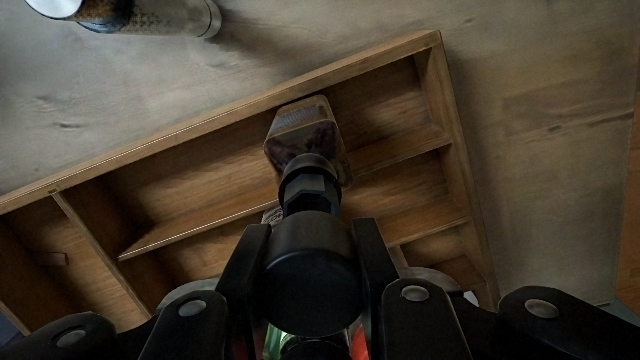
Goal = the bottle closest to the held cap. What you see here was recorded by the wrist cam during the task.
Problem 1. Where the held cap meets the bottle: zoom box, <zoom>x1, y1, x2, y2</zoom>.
<zoom>180, 110, 400, 330</zoom>
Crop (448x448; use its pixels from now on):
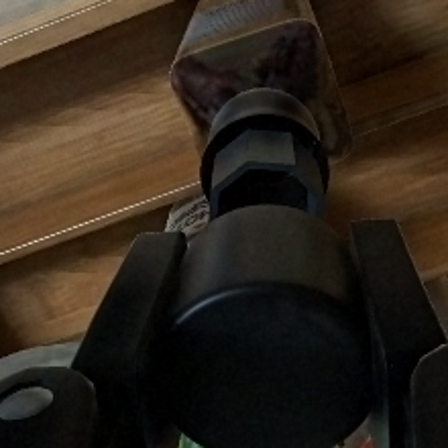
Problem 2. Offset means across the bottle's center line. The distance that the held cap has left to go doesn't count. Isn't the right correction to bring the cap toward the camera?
No
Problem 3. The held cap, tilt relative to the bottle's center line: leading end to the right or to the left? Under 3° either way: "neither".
neither
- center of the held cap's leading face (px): (268, 284)
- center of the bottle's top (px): (266, 215)
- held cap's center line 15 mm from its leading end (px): (267, 351)
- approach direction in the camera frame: [-0.04, -0.37, 0.93]
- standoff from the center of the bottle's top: 24.4 mm
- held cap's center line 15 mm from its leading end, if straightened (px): (270, 351)
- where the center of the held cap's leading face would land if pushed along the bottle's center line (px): (266, 207)
